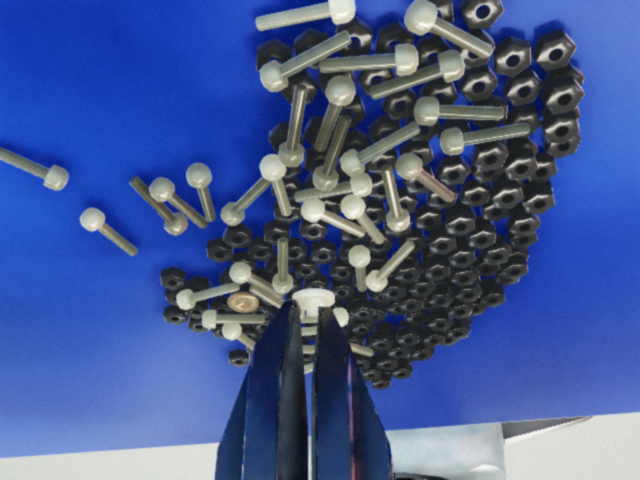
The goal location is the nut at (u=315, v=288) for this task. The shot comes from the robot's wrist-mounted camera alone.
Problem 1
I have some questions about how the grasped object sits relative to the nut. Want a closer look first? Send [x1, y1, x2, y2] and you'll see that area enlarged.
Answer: [200, 150, 390, 340]
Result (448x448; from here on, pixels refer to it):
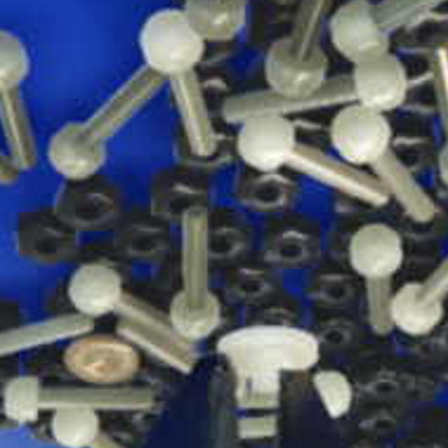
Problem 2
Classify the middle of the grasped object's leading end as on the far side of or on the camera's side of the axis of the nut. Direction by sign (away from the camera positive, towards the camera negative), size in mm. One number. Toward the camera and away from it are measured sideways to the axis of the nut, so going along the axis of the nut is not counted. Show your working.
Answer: Leading end at (266, 345), nut at (272, 326)
Gap along the axis ≈ 16.7 mm
Pushed straight on, it lands at (267, 236)
Its miss has a component of 89.4 px towards the camera
Scale that way ≈ 4.94 px/mm
Offset = 89.4 / 4.94 = 18.1 mm
=> -18.1
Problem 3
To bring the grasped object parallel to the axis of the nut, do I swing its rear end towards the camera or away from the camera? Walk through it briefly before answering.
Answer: Leading end at (266, 345)
10 mm back along its center line: (269, 429)
If it were straight, that would be at (266, 419)
The difference has a component of 12.8 px away from the camera
At about 5.03 px/mm, that's 12.8 / 5.03 = 2.5 mm
Its rear end leans asin(2.5 / 10) = 14° that way, so its leading end points towards the camera
=> Towards
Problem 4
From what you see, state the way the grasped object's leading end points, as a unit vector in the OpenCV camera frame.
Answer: [-0.03, -0.89, 0.46]
